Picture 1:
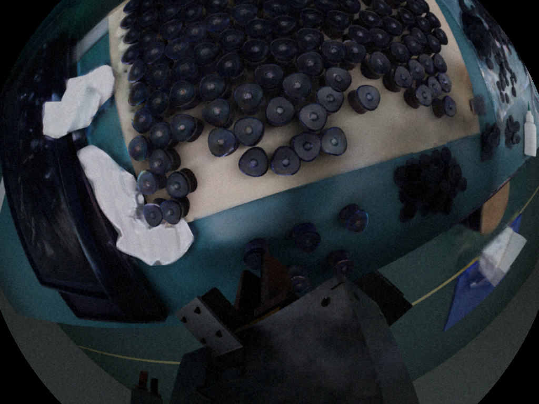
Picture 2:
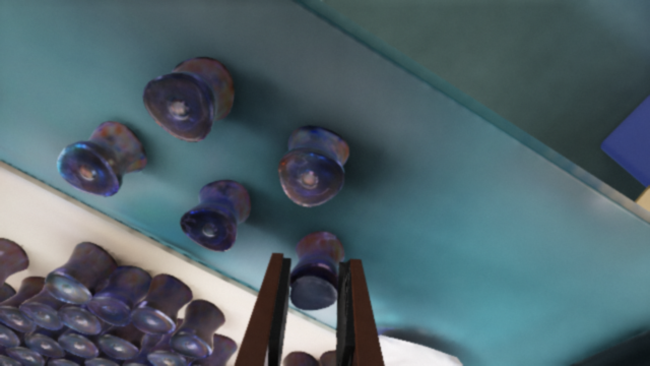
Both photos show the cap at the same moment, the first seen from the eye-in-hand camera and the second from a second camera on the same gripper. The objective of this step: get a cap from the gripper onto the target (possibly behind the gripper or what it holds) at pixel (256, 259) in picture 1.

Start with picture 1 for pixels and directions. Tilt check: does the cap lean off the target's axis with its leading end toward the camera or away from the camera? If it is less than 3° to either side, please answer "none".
toward
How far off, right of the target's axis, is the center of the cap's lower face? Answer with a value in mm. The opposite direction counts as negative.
+0.1
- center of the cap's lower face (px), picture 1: (256, 261)
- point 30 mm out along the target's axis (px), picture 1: (254, 279)
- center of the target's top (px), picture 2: (315, 283)
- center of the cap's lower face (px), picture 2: (312, 292)
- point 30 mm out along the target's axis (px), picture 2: (303, 350)
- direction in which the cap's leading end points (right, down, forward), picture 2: [0.02, -0.50, 0.87]
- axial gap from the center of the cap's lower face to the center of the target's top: 4.7 mm
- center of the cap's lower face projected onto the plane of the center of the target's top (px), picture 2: (314, 283)
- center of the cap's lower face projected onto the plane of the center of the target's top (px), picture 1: (256, 259)
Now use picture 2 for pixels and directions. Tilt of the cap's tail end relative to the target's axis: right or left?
right
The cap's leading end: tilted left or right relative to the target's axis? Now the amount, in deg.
left, 5°
